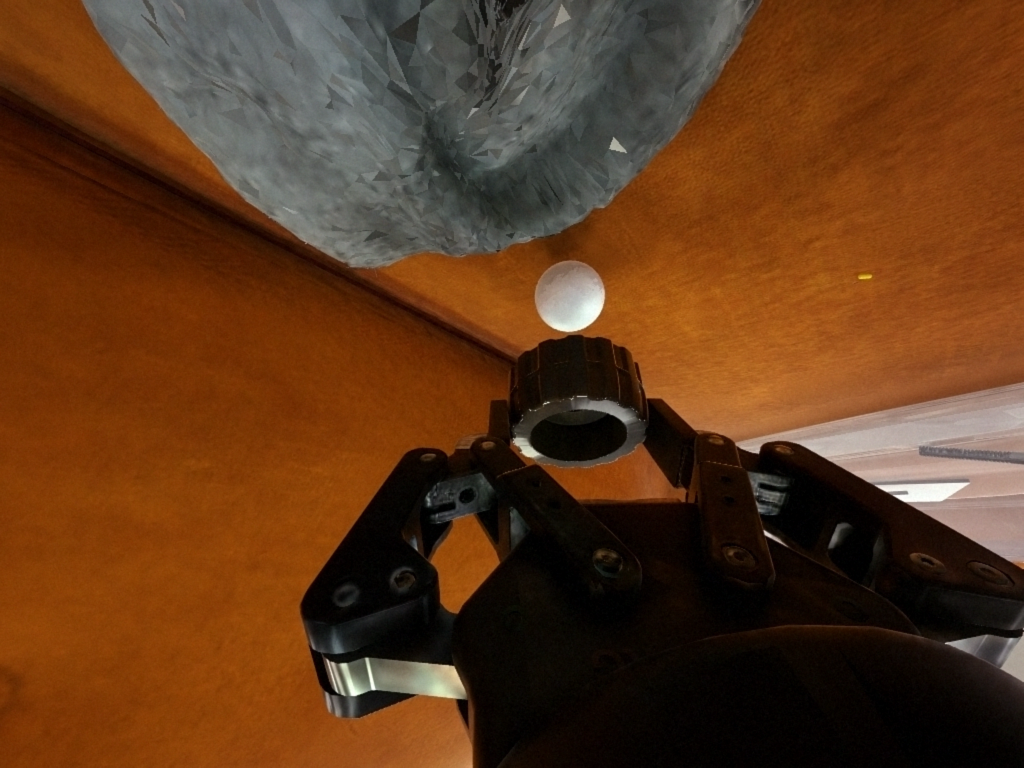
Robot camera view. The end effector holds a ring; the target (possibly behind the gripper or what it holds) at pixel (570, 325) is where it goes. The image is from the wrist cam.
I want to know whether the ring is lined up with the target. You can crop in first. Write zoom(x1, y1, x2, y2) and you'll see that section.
zoom(500, 240, 730, 470)
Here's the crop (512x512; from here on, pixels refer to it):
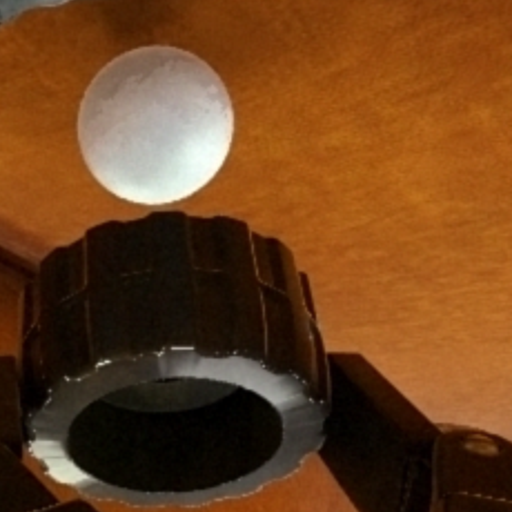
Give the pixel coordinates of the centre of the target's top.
[157, 189]
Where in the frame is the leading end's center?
[160, 314]
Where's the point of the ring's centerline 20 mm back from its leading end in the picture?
[168, 390]
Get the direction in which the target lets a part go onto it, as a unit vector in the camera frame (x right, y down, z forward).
[0.02, -0.90, 0.43]
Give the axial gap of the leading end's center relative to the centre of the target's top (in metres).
0.0336
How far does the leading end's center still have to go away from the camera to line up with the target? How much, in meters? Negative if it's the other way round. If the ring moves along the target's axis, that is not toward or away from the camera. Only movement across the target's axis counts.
+0.0027
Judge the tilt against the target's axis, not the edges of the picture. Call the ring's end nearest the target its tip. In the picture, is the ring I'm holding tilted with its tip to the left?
Yes
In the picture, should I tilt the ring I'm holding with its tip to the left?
No
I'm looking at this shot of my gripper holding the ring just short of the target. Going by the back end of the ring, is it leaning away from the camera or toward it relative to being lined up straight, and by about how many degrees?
Toward the camera, 14°
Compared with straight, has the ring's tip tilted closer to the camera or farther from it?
Farther from the camera.
